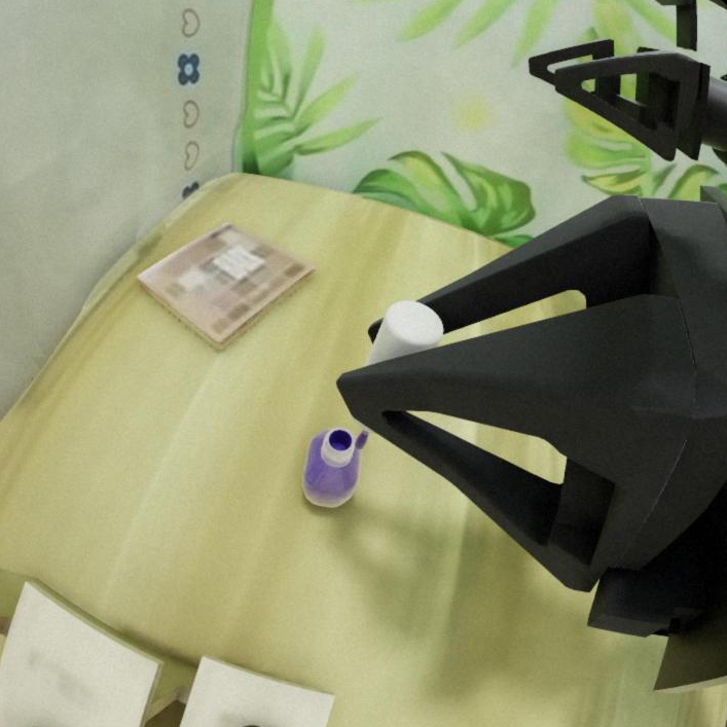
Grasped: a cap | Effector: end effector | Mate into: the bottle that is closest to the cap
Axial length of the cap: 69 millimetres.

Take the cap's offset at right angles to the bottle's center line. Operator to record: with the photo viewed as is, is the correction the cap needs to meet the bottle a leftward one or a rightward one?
Leftward
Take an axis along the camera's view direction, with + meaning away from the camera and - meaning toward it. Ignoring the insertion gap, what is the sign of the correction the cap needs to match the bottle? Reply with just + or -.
+
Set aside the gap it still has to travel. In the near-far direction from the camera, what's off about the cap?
It's too near the camera.
